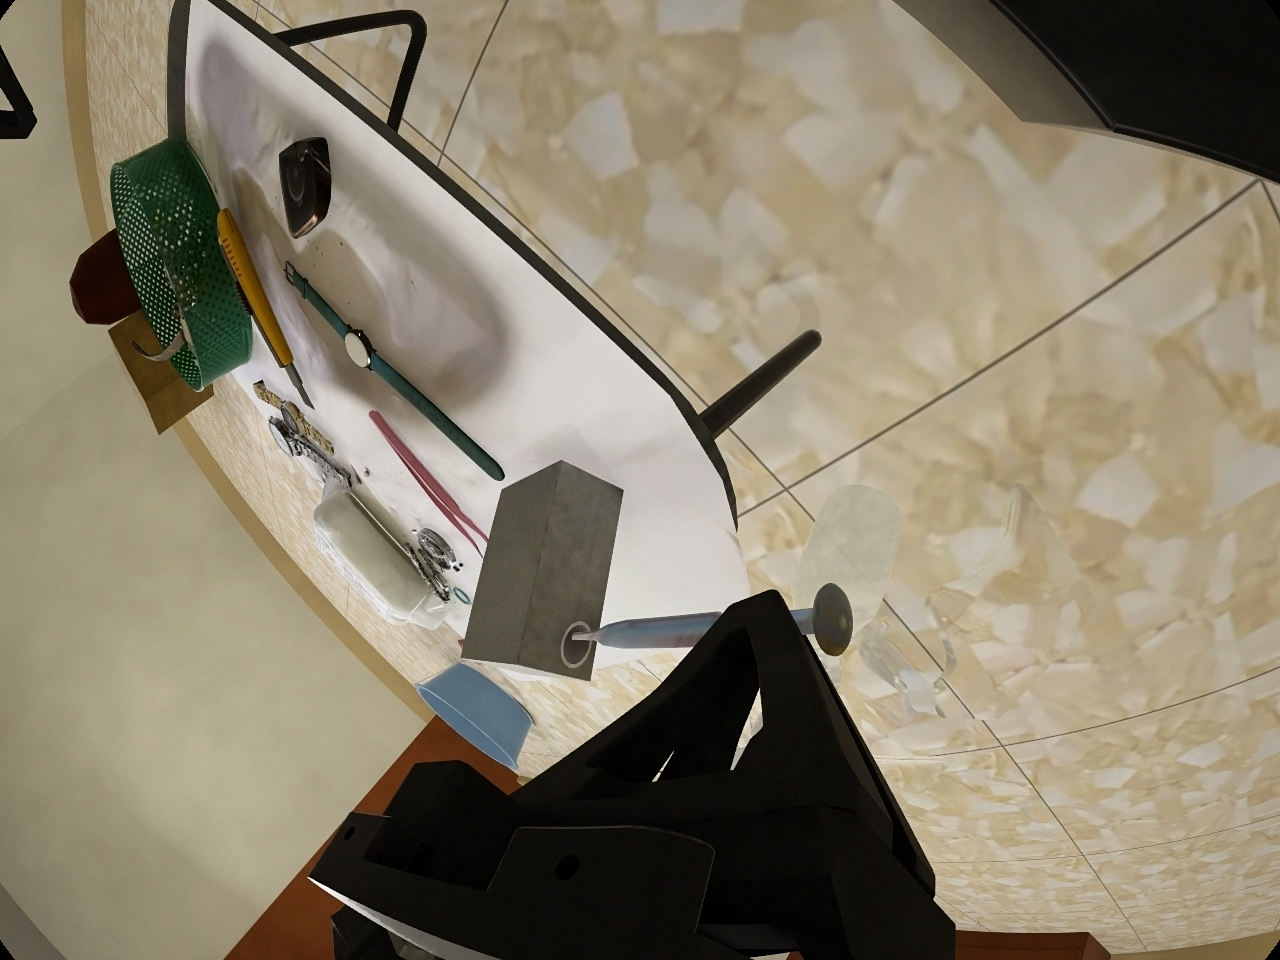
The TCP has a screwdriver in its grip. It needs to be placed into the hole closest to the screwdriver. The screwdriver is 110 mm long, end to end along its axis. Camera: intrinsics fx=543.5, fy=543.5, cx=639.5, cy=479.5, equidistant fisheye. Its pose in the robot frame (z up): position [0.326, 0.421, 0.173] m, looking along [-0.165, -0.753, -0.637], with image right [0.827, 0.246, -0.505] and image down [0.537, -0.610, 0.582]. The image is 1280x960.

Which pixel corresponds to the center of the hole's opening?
(576, 644)
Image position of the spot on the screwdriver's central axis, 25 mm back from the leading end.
(613, 635)
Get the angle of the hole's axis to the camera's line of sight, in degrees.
34
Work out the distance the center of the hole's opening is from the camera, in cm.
20.5 cm
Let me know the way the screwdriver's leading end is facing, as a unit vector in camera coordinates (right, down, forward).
[-0.63, 0.24, 0.74]
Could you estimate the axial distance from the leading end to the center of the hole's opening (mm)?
0.2
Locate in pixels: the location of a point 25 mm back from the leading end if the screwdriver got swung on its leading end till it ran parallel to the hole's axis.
(614, 635)
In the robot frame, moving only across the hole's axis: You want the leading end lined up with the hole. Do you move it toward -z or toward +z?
+z
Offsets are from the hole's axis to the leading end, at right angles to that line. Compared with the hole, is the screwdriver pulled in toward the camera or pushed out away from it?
Pulled in
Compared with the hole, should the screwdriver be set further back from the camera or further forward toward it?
Further back
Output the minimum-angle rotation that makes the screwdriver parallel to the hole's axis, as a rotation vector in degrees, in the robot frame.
[-1, 0, -1]
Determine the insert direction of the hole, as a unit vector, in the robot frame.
[-0.53, -0.85, 0.00]
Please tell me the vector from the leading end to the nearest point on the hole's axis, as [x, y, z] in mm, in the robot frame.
[2.8, -1.8, 1.2]
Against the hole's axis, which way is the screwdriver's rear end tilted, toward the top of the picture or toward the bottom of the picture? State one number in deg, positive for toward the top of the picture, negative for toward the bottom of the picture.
0
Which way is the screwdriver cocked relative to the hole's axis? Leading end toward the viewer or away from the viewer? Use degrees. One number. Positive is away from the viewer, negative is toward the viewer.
1
